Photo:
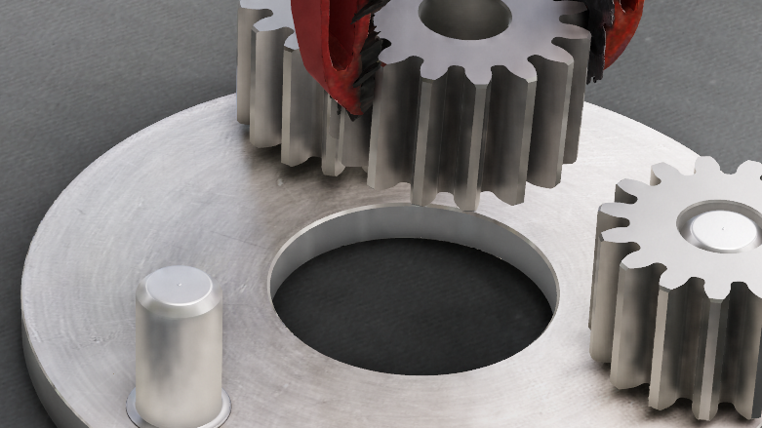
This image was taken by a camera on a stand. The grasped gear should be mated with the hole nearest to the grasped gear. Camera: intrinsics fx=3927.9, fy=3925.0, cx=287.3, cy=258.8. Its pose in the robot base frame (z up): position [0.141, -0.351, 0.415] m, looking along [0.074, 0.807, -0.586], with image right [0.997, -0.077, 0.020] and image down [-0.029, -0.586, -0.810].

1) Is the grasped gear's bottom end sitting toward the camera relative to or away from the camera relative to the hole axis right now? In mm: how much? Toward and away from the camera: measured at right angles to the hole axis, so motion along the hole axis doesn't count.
Toward, 3 mm

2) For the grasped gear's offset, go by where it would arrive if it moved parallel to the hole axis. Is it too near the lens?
Yes

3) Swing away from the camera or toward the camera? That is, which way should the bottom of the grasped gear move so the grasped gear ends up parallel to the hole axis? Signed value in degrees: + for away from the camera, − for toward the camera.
-0.5

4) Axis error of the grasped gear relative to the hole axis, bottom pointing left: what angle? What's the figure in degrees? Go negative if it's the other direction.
+1.7

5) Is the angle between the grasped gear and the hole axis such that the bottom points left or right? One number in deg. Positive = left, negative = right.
+1.7

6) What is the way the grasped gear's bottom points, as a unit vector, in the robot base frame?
[-0.03, 0.01, -1.00]

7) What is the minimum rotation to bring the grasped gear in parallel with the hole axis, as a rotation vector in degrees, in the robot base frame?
[-1, -2, 0]

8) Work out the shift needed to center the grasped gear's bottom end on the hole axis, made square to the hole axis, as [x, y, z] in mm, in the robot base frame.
[-5.1, 3.7, 0.0]

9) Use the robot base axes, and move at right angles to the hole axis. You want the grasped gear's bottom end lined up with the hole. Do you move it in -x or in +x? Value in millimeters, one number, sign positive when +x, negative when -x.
-5
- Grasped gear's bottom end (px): (453, 139)
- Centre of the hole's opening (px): (413, 286)
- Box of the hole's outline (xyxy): [270, 204, 557, 373]
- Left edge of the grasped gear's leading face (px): (328, 130)
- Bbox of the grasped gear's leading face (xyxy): [328, 70, 576, 212]
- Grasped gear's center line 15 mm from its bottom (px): (460, 66)
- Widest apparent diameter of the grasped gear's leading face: 249 px
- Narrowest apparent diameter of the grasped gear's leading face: 140 px
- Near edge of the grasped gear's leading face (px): (450, 212)
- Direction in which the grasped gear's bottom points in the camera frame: [-0.05, 0.80, 0.59]
